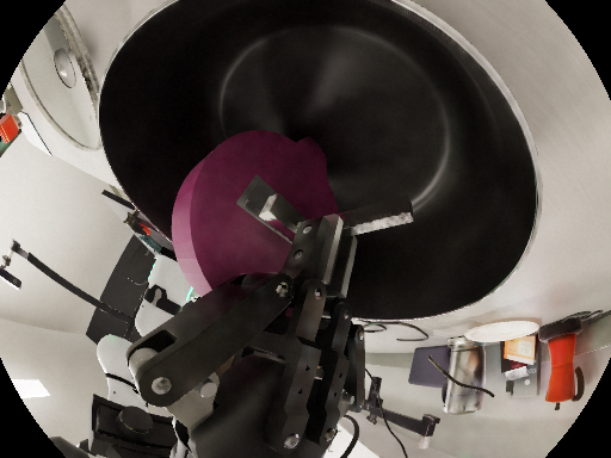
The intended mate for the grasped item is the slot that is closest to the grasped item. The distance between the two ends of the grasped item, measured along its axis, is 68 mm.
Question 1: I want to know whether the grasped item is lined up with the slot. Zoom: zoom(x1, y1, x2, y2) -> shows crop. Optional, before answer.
zoom(160, 60, 470, 370)
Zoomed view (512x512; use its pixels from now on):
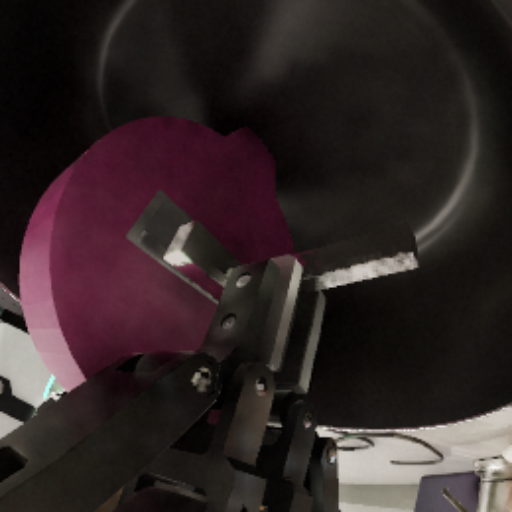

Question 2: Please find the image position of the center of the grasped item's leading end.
(224, 289)

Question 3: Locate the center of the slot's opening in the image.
(211, 271)

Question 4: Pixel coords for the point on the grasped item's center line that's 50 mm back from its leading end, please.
(354, 250)

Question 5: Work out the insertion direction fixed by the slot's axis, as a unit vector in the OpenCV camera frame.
[-0.75, 0.13, 0.65]

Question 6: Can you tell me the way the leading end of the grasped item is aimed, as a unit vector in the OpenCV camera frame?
[-0.79, 0.24, 0.56]

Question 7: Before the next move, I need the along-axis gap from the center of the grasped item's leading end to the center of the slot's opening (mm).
5 mm

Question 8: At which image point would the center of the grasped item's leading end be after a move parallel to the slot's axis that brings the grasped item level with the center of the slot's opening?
(214, 290)

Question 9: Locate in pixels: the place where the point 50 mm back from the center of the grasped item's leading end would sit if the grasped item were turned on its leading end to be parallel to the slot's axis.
(352, 269)

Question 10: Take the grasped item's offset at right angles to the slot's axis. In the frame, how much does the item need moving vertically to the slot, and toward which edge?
7 mm, toward the top edge

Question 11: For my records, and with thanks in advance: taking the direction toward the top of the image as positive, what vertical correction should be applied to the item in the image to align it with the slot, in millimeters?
+7 mm

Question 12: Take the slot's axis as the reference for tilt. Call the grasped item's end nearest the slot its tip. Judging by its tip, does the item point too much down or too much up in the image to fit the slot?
down

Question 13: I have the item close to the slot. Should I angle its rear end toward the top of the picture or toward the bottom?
Bottom

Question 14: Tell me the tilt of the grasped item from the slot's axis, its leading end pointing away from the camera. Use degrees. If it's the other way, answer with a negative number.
-6

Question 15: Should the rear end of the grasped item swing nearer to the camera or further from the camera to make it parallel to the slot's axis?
Nearer
